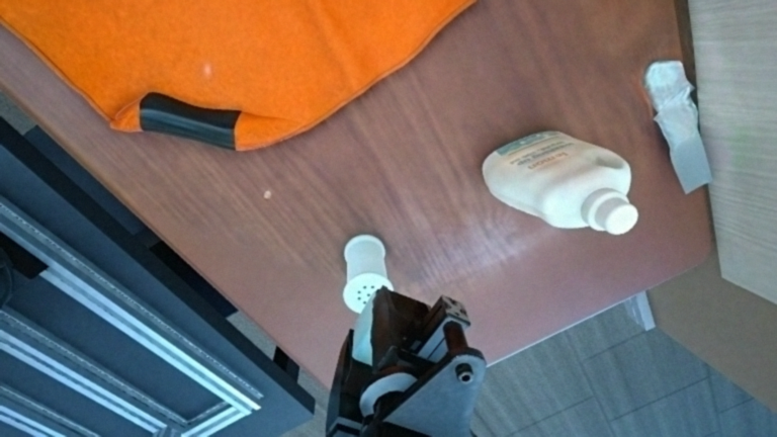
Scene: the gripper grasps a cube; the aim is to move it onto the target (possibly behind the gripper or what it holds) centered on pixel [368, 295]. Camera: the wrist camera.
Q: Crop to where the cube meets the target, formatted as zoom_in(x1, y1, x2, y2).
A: zoom_in(300, 210, 440, 350)
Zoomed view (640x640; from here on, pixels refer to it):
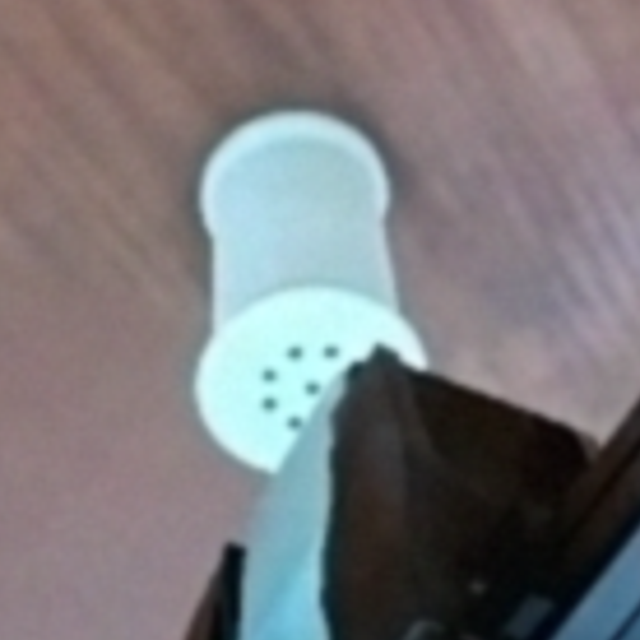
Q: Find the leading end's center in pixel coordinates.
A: (389, 477)
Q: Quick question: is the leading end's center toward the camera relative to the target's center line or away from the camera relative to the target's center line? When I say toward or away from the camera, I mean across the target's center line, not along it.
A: toward
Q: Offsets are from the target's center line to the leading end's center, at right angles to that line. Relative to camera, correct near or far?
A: Far
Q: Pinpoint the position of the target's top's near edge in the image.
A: (300, 291)
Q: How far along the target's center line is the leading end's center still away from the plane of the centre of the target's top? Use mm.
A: 24.9 mm
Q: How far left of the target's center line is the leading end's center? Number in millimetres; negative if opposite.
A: -7.8
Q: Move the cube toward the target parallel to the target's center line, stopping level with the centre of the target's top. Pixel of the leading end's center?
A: (369, 344)
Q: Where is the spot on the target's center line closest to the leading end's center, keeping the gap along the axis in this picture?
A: (325, 525)
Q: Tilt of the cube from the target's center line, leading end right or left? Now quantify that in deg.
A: right, 4.6°
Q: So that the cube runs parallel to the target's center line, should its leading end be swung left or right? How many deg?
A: left, 4.6°
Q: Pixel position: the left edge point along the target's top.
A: (196, 404)
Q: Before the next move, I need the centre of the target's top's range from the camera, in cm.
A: 20.9 cm
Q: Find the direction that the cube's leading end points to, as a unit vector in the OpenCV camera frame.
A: [-0.03, -0.43, 0.90]
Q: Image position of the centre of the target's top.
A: (313, 388)
